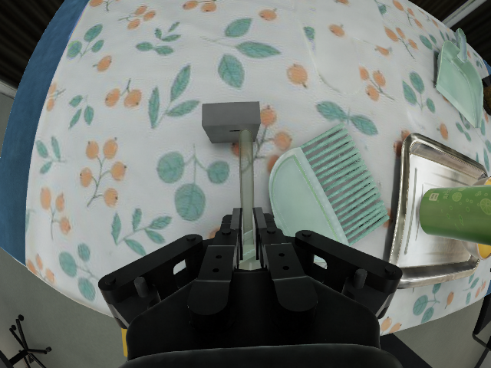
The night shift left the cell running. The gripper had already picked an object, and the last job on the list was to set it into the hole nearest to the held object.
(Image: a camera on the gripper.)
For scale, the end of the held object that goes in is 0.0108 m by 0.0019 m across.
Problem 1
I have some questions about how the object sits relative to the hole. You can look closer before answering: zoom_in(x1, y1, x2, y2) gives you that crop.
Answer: zoom_in(200, 100, 300, 200)
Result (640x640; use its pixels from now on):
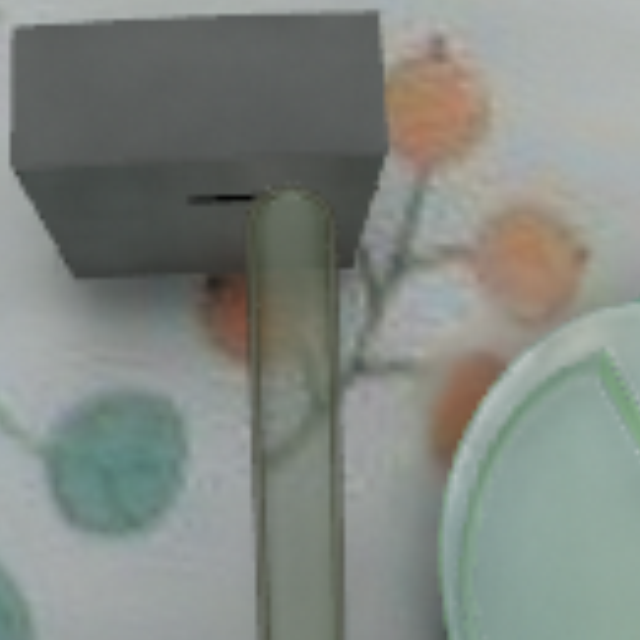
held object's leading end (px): (289, 185)
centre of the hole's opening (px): (235, 198)
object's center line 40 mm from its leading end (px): (298, 525)
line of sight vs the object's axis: 74°
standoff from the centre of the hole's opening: 0 mm
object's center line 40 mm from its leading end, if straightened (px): (303, 524)
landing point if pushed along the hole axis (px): (289, 185)
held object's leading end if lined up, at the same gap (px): (235, 198)
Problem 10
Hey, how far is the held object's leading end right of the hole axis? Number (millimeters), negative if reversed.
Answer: +6
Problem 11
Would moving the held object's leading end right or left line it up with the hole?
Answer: left
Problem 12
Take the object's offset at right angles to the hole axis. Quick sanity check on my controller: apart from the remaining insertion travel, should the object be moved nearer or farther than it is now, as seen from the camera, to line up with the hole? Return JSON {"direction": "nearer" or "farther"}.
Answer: {"direction": "farther"}
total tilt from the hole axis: 1°
